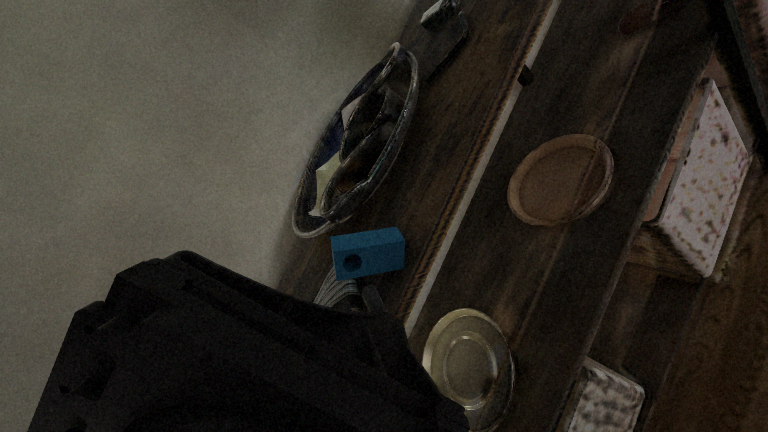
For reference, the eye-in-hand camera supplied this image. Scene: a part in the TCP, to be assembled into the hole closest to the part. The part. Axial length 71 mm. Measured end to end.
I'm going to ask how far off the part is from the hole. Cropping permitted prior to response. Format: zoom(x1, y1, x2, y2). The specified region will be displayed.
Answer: zoom(300, 240, 400, 340)
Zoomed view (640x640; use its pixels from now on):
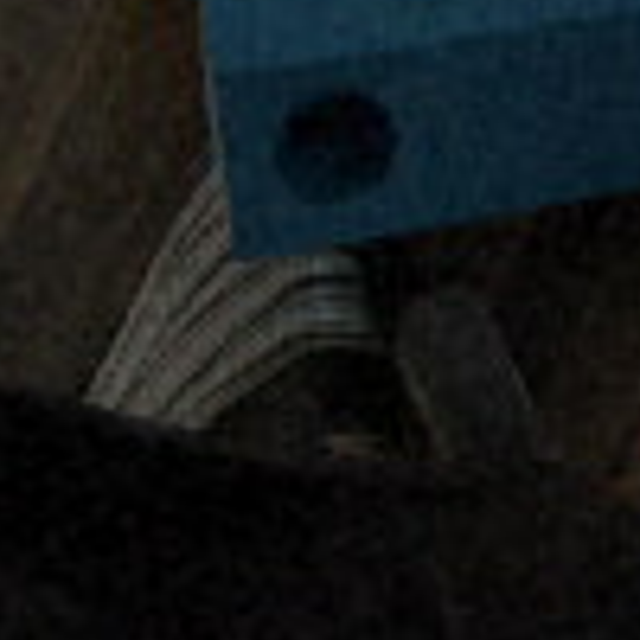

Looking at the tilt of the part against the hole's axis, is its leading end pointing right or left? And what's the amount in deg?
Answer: 6° left

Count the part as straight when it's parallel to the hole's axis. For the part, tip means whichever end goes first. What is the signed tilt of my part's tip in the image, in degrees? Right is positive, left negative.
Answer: -6°

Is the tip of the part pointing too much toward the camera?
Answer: Yes

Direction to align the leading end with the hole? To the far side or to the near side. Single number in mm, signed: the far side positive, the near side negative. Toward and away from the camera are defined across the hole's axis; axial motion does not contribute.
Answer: -4.5

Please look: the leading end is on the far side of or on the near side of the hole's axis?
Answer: far side

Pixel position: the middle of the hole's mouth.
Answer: (335, 147)

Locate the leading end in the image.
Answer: (434, 319)

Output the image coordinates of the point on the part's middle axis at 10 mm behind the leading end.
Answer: (467, 387)

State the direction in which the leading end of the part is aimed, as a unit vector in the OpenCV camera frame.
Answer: [-0.39, -0.50, 0.78]

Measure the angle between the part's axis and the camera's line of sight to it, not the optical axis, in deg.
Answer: 50

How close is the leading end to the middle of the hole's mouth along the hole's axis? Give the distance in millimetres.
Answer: 28.2 mm

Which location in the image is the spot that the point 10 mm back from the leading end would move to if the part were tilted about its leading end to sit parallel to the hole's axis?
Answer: (455, 384)

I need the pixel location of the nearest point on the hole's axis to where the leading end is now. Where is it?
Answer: (380, 303)

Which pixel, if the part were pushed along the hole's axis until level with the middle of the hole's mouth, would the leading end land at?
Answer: (383, 164)
